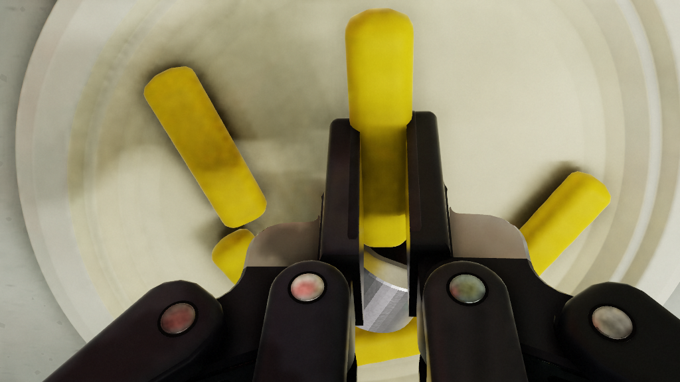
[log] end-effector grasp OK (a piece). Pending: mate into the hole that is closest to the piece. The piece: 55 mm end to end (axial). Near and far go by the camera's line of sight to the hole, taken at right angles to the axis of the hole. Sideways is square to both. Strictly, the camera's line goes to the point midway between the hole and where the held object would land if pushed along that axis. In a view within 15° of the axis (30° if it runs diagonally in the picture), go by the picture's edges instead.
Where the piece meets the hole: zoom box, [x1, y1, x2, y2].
[250, 40, 560, 350]
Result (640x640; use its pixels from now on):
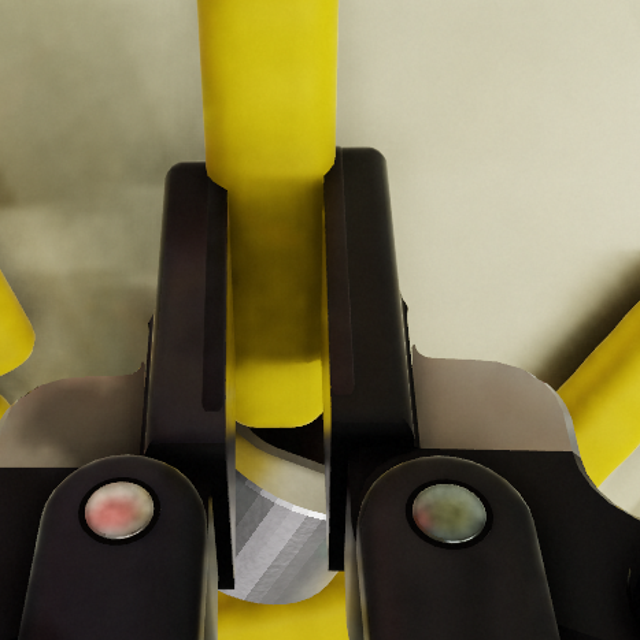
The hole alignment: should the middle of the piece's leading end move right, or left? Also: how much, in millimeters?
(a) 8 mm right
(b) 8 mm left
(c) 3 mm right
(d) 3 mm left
c
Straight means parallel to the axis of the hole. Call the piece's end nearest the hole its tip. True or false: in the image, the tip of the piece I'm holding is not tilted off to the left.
True
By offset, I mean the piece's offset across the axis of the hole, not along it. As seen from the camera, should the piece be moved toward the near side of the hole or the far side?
far
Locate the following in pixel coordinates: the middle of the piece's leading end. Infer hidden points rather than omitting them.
x=274, y=412
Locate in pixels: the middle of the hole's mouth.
x=297, y=417
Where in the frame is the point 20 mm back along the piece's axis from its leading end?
x=272, y=271
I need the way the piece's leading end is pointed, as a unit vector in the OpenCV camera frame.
[0.06, 0.80, 0.60]
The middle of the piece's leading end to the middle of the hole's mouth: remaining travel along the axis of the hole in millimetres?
2 mm
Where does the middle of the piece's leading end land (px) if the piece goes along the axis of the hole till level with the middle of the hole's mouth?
x=267, y=422
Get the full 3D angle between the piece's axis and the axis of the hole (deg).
27
